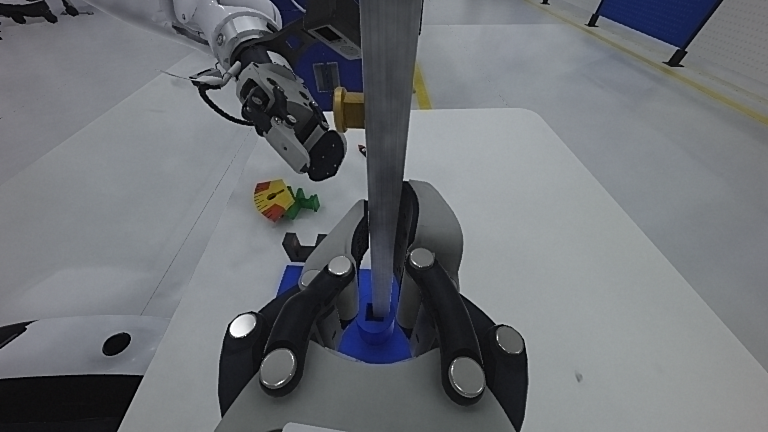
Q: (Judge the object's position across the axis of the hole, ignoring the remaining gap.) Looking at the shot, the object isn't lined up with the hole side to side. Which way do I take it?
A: Left

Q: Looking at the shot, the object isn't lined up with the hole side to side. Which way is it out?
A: Right

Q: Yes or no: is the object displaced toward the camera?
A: No

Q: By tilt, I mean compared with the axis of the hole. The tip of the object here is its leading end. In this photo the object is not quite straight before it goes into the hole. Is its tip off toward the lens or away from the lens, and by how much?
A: Away from the lens, 2°
